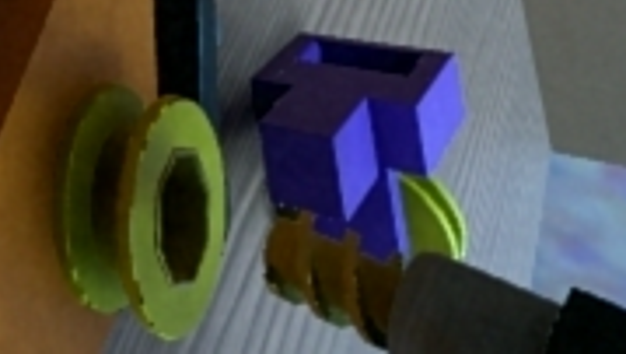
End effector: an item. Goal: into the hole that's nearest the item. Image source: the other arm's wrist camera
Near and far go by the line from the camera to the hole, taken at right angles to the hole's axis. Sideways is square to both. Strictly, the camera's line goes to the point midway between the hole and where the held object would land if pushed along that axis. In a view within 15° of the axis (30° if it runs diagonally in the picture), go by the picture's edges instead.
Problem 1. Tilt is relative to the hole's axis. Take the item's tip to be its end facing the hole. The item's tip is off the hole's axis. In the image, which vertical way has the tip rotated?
Up
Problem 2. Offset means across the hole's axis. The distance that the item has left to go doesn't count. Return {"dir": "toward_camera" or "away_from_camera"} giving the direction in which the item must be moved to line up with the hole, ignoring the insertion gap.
{"dir": "away_from_camera"}
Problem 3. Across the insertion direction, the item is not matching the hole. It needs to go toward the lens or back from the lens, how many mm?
Back from the lens, 4 mm.
